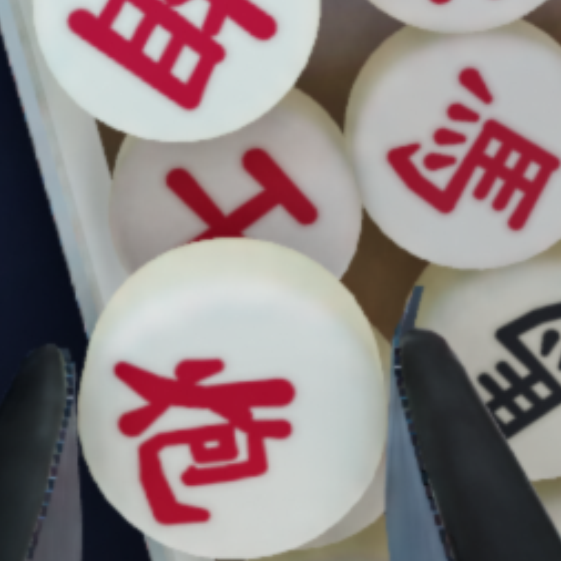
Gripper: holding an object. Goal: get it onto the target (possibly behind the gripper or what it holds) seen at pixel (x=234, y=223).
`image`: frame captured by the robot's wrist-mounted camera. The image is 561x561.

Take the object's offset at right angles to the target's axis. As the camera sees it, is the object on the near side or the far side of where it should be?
the far side

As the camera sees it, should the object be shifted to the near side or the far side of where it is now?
the near side

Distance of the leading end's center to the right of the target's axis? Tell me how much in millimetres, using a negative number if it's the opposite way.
-0.1

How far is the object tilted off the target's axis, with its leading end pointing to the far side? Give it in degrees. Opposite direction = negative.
1

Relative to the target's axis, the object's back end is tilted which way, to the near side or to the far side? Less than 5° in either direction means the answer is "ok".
ok

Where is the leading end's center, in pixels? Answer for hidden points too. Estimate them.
[233, 363]

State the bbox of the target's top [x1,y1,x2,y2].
[108, 105, 361, 337]

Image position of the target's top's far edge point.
[234, 338]

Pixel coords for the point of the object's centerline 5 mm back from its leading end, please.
[232, 399]

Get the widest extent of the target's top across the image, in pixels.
253 px

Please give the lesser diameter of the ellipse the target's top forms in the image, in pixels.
230 px

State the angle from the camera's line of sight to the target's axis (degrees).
30°

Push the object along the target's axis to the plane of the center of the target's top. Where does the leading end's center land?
[233, 278]

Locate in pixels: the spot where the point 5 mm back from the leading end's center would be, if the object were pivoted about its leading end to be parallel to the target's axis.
[233, 400]
